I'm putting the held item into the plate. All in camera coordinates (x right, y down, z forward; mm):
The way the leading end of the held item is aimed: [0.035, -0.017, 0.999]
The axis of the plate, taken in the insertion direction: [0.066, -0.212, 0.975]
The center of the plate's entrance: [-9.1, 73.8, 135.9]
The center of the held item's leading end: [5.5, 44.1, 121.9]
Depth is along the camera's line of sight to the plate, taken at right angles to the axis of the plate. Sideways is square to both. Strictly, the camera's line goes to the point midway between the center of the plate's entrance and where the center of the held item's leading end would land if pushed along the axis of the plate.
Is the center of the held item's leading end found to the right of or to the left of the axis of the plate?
right

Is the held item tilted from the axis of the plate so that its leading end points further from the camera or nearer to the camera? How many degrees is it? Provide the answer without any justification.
11.4° further

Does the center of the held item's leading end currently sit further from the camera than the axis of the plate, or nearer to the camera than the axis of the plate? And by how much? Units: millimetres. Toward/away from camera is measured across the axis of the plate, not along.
33.5 mm nearer

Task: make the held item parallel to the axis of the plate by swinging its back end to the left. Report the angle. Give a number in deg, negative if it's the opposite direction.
+0.5
